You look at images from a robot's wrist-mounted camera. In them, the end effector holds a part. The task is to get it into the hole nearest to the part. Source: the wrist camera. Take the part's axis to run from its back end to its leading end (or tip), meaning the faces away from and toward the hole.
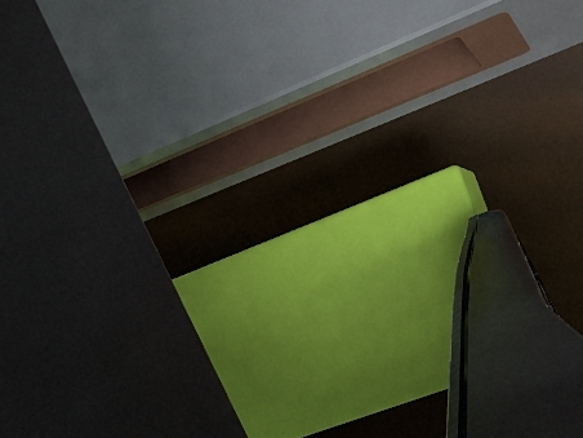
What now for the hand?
Tilt the part's back end 4° to the left and 8° toward the viewer, pivoting on its leading end. Shift the part 2 mm to the right and 13 mm toward the viewer. Then guide it straight in.
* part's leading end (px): (285, 239)
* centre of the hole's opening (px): (274, 135)
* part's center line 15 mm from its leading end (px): (319, 338)
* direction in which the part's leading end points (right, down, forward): [-0.32, -0.94, 0.12]
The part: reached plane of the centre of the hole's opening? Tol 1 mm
no
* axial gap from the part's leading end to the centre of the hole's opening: 11 mm
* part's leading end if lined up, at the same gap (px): (293, 208)
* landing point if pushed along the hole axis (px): (267, 171)
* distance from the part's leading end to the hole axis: 13 mm
